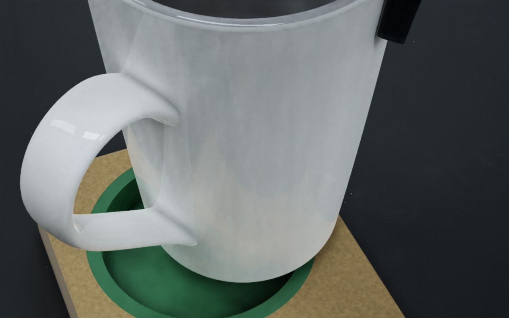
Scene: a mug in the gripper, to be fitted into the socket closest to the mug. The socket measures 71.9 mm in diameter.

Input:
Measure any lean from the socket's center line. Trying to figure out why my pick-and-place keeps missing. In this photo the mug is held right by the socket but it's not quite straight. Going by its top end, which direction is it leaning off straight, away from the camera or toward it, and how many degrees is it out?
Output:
Toward the camera, 4.6°
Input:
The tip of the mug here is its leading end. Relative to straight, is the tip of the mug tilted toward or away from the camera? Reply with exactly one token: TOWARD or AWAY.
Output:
AWAY
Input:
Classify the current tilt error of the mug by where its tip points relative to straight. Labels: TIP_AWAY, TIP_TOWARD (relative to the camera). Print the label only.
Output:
TIP_AWAY
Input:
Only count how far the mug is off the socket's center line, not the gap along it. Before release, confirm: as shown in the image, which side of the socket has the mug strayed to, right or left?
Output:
Right
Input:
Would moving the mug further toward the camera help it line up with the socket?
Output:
Yes
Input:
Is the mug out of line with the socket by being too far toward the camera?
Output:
No
